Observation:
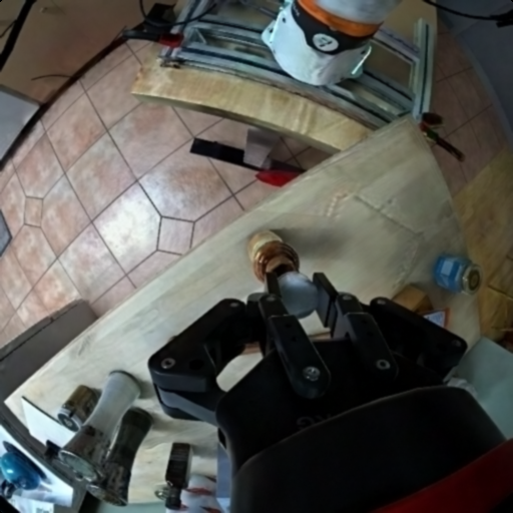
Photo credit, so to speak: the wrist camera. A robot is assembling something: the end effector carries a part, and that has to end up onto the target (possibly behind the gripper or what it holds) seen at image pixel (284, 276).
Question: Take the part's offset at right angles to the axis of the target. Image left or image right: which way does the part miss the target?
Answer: Image right
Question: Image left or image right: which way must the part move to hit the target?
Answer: Image left
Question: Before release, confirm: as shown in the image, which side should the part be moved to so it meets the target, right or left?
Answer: Left
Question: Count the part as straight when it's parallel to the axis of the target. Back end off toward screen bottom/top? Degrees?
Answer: Toward screen top, 5.9°
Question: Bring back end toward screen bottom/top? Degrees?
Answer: Toward screen bottom, 5.9°
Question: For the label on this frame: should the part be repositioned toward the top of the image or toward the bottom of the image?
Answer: Top
